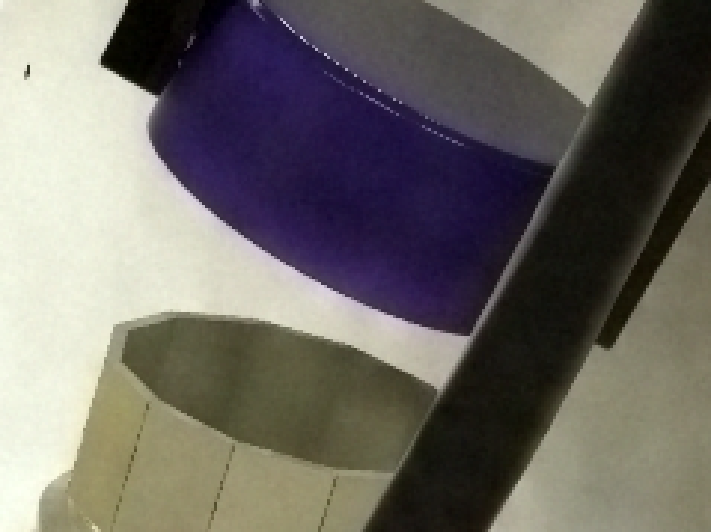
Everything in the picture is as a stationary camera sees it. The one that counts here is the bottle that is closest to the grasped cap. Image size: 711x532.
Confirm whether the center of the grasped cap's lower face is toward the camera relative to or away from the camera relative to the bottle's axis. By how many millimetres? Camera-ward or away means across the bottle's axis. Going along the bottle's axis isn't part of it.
Away, 4.5 mm
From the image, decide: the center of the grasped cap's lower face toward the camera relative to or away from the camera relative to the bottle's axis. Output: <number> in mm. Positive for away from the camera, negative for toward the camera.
4.5
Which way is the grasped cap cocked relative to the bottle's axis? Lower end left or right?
Left
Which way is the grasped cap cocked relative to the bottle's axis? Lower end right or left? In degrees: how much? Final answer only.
Left, 11.4°
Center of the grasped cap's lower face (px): (342, 223)
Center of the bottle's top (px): (294, 392)
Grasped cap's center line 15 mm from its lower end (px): (419, 84)
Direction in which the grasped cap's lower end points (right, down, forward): [-0.42, 0.83, 0.37]
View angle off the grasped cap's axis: 74.0°
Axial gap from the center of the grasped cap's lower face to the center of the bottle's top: 15.6 mm
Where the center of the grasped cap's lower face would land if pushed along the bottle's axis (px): (295, 376)
